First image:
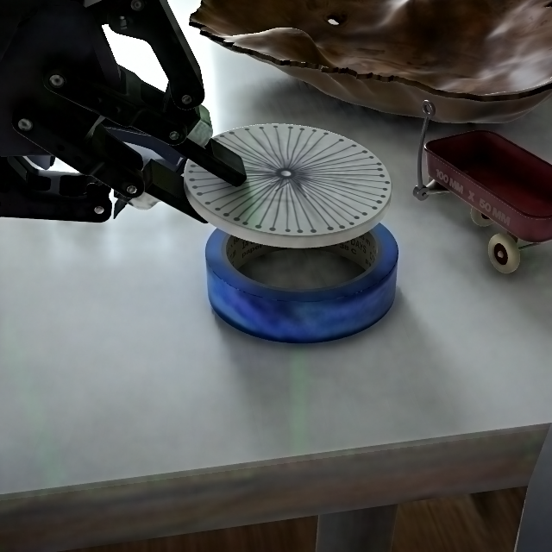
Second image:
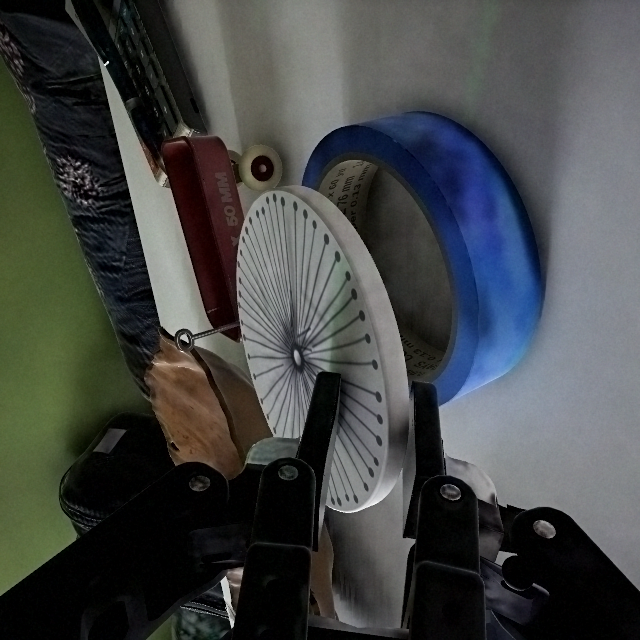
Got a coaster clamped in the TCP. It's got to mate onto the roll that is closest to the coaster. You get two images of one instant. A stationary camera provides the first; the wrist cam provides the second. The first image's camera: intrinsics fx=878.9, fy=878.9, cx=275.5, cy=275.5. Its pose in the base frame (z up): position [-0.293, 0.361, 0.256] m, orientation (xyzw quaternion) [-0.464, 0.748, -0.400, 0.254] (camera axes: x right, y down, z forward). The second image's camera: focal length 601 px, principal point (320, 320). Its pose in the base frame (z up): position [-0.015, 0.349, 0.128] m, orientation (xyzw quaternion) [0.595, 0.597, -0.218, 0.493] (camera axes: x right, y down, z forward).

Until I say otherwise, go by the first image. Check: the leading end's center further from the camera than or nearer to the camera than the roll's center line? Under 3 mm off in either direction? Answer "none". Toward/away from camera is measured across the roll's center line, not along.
further
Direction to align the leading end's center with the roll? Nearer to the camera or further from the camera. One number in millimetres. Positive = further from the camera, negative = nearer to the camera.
-15.5
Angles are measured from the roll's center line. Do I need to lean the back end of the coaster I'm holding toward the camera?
No.
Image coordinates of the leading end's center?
(287, 187)
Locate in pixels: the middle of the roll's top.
(301, 246)
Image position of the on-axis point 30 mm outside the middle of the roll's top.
(302, 193)
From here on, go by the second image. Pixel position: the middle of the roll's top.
(372, 274)
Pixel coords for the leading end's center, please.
(317, 347)
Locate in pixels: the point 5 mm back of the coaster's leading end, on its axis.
(303, 350)
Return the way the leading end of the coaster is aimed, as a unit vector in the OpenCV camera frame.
[0.88, -0.21, 0.43]
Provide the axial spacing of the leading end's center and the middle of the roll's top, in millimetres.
25.0
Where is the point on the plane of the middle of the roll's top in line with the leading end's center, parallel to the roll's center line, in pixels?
(379, 321)
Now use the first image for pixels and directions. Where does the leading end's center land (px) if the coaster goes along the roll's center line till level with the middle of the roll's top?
(287, 231)
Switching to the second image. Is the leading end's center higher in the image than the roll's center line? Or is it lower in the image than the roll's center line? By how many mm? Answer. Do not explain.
15.6 mm lower
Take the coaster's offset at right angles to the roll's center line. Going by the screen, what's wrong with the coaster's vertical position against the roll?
It's low
